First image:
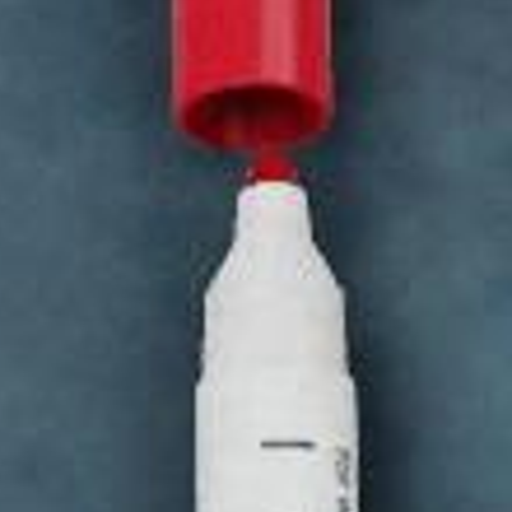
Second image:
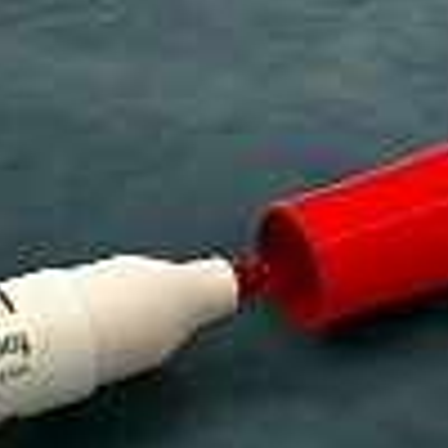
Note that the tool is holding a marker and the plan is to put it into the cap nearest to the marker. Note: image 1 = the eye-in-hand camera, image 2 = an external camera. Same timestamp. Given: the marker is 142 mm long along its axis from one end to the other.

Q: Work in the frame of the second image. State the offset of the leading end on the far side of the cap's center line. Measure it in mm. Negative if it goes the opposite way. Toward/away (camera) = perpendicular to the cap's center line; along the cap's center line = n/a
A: -2.3

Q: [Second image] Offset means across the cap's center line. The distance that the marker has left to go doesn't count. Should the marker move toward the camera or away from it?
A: away

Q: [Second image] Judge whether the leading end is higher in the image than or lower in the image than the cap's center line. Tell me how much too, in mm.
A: Higher, 0.3 mm
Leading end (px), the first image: (271, 145)
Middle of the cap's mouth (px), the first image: (253, 118)
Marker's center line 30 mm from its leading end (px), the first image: (276, 427)
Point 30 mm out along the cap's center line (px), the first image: (259, 394)
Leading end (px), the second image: (268, 271)
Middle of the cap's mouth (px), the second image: (289, 266)
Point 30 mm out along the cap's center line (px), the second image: (65, 342)
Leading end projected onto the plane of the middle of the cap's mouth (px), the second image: (296, 261)
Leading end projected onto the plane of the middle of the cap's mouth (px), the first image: (271, 110)
